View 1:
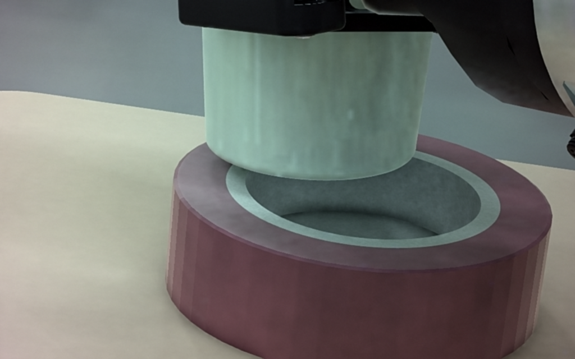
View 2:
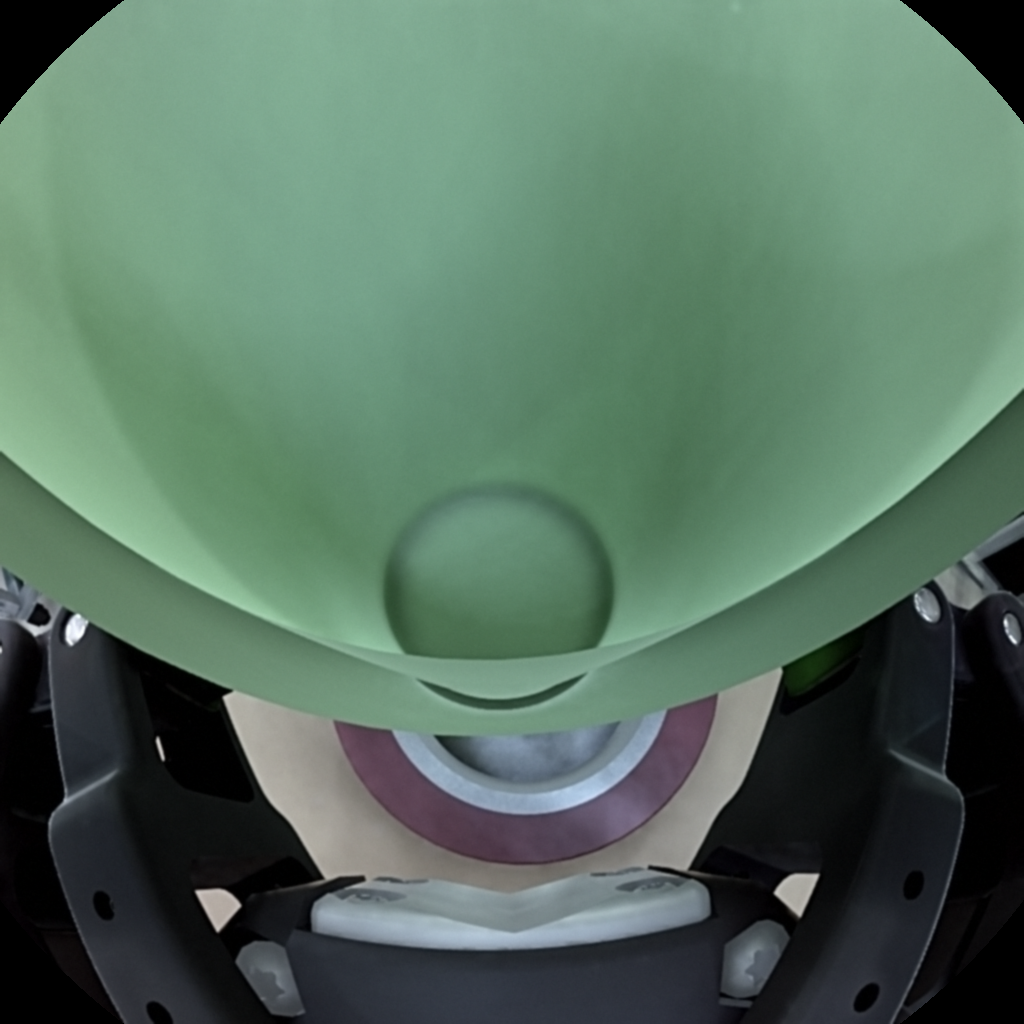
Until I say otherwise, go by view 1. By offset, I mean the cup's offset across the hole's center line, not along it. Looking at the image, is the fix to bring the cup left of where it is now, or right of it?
The fix is to bring it right.

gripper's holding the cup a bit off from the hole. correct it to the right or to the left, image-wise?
to the right

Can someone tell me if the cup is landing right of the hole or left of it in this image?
It's landing left of it.

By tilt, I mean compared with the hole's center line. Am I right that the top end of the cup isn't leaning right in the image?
Yes

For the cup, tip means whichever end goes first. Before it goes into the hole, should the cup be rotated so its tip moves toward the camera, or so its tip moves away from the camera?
It should be rotated so its tip moves away from the camera.

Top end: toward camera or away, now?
away

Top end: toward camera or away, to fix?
toward

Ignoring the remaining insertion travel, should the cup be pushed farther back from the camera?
No.

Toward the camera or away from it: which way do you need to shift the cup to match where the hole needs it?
Toward
